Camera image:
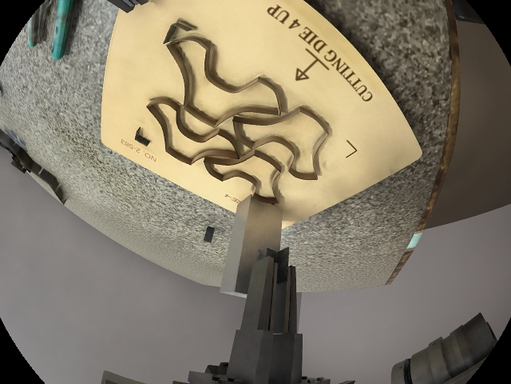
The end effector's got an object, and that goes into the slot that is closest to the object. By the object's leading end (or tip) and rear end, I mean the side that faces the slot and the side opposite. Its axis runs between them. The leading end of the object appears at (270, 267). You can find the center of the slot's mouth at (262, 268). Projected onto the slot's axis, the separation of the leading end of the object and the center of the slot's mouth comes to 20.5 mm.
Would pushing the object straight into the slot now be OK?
Not yet. Tilt the object's rear end 6° down in the image and 3° toward the camera, pivoting on its leading end. Turn it 4° counterclockwise, as seen from its rear end. Move the object 9.1 mm away from the camera. Then guide it straight in.
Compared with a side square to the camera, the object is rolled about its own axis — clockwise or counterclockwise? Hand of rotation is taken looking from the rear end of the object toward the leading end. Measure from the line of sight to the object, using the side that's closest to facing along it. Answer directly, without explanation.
Clockwise
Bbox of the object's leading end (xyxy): [262, 247, 277, 286]
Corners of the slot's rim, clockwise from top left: (258, 249), (271, 253), (267, 287), (253, 284)
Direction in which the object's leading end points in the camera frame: [-0.58, 0.51, 0.63]
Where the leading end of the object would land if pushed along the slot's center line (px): (253, 270)
